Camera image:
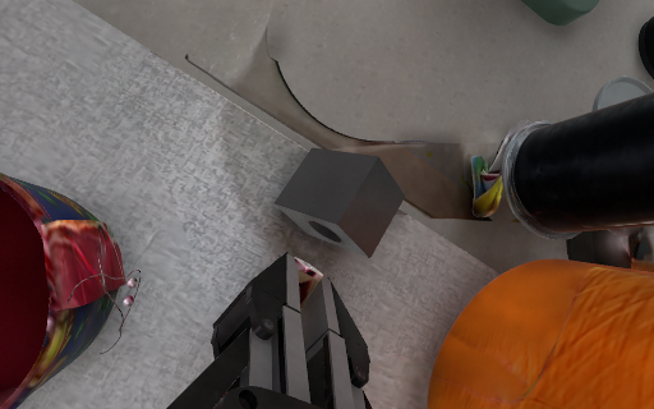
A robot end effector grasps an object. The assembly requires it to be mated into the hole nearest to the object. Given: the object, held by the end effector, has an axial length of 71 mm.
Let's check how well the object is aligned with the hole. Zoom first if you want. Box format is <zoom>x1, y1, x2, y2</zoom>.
<zoom>290, 180, 420, 310</zoom>
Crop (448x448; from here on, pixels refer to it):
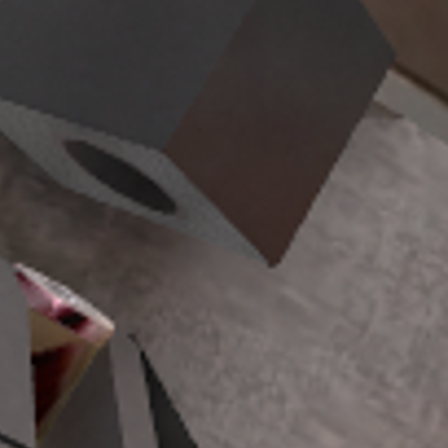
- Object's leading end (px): (62, 291)
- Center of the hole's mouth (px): (119, 176)
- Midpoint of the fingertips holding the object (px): (7, 367)
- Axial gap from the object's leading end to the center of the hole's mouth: 19.0 mm
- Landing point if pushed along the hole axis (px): (132, 178)
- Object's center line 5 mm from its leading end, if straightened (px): (43, 322)
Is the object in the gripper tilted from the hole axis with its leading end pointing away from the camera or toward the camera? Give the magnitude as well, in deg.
Toward, 11 deg
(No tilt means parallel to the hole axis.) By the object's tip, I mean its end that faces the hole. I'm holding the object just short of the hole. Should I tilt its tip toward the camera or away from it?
Away from the camera.
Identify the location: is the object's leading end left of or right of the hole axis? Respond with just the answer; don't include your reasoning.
Right
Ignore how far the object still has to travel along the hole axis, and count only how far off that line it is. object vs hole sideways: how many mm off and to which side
1.8 mm, right
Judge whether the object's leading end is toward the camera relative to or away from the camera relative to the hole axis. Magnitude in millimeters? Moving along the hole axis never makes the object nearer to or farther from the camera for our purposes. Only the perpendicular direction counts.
Unclear from this view: probably between 10.0 mm toward and 3.0 mm away. I'd look again from closer, or from another side.
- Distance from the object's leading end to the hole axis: 4.0 mm
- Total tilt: 11 deg
